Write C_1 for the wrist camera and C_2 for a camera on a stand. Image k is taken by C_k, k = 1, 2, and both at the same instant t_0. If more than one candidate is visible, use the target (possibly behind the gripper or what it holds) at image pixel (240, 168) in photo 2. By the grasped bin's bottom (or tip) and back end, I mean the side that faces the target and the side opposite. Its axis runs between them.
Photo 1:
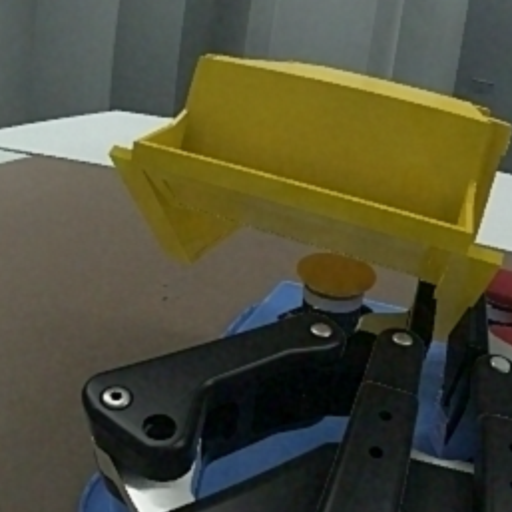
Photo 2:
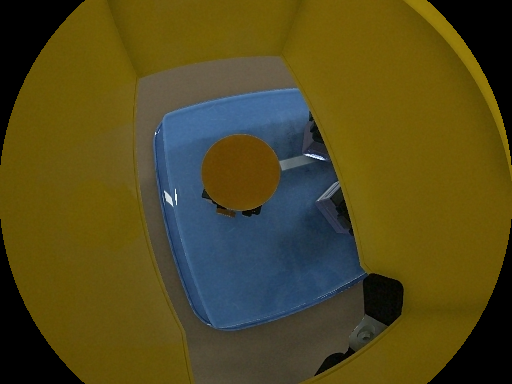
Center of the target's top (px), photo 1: (337, 265)
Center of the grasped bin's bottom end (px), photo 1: (341, 238)
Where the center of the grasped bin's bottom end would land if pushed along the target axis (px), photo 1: (337, 260)
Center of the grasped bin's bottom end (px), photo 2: (235, 147)
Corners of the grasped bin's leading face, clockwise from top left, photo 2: (124, 73), (288, 48), (374, 257), (163, 335)
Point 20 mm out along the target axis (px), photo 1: (343, 226)
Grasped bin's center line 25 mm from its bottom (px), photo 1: (352, 190)

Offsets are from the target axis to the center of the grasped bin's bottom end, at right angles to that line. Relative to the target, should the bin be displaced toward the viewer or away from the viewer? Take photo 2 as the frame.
Toward the viewer
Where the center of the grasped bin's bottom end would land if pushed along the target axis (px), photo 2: (235, 157)

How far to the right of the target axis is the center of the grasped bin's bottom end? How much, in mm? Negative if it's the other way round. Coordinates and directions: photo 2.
-3
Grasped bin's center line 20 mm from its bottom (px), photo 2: (239, 121)

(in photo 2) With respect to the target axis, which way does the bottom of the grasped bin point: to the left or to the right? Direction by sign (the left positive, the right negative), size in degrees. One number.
4

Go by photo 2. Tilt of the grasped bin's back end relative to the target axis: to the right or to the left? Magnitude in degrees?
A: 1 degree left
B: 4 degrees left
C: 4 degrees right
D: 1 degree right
C
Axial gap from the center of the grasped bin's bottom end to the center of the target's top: 12 mm
